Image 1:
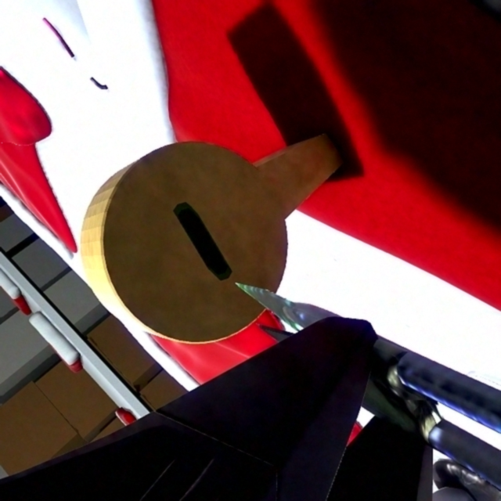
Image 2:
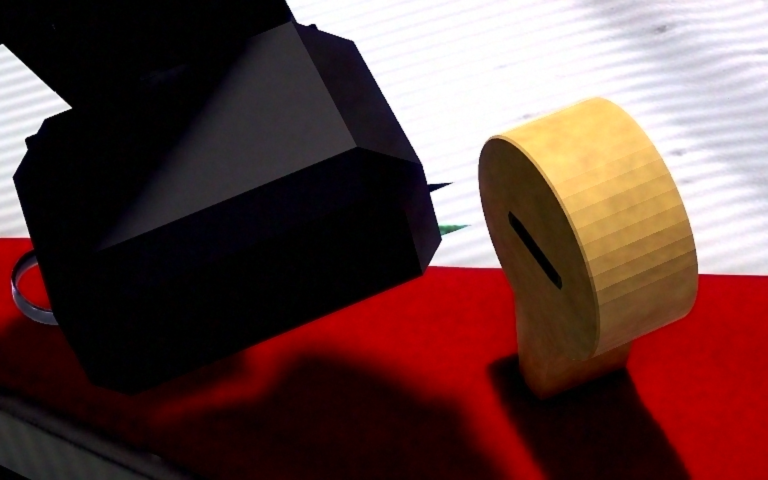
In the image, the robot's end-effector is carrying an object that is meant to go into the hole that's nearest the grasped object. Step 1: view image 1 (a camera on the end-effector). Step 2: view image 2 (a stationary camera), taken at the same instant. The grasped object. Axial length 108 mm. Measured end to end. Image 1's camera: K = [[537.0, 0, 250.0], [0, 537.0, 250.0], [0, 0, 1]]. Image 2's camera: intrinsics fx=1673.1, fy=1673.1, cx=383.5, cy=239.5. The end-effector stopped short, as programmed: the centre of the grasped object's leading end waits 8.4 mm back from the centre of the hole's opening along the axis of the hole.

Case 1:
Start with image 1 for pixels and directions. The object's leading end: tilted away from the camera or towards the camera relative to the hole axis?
away

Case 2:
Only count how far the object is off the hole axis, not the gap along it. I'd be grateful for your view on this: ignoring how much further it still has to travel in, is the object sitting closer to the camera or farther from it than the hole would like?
farther

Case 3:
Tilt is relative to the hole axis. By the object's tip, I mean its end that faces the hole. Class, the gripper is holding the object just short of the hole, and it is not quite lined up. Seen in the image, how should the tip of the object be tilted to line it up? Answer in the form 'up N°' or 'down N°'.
down 10°
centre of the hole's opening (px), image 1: (203, 242)
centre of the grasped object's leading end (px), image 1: (245, 303)
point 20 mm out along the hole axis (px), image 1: (235, 239)
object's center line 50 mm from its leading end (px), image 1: (356, 365)
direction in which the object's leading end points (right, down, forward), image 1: [-0.43, -0.15, 0.89]
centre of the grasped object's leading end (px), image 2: (464, 202)
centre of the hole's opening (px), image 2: (534, 249)
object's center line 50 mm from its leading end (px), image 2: (264, 243)
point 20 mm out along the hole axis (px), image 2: (459, 281)
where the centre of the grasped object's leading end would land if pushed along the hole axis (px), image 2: (495, 190)
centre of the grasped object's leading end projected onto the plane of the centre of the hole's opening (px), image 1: (231, 301)

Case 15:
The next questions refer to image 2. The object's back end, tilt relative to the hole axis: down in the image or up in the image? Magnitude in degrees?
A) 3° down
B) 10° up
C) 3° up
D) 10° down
B
